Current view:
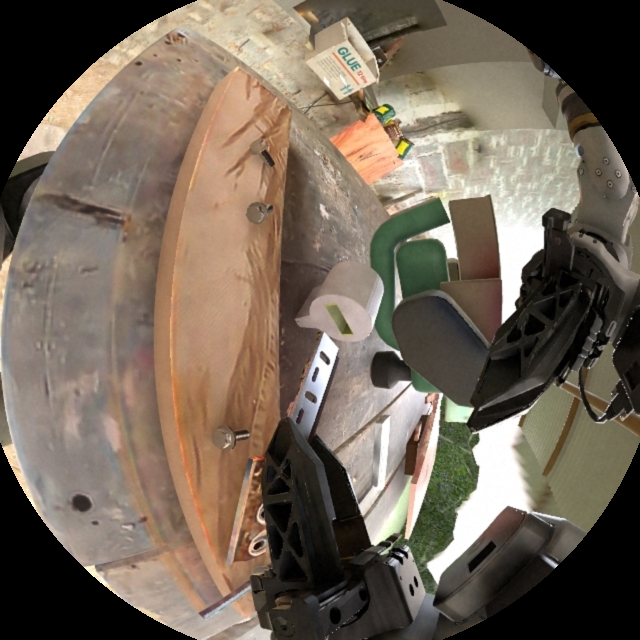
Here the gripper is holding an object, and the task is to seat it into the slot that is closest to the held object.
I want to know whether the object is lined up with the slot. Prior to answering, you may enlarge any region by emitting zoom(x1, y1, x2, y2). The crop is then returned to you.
zoom(220, 230, 440, 450)
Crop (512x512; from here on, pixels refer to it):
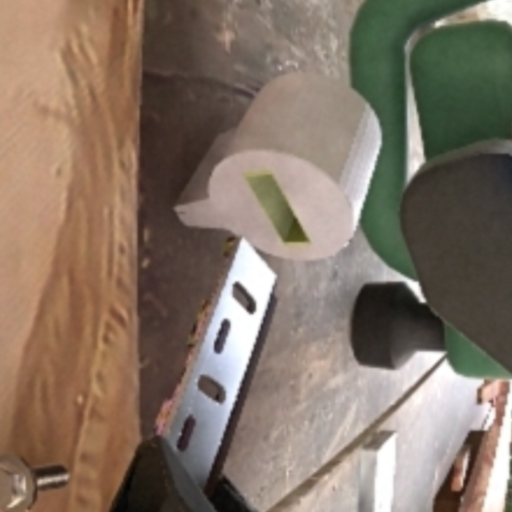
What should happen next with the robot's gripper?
Tilt the object's rear end 5 degrees to the left and 5 degrees nearer to the camera, pivoting on its leading end. Then push it straight in.
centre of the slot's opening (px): x=278, y=210
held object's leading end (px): x=256, y=261
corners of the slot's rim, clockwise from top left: x=245, y=177, x=272, y=174, x=309, y=241, x=283, y=242
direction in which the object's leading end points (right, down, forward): [0.31, -0.78, 0.54]
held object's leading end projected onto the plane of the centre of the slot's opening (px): x=280, y=210
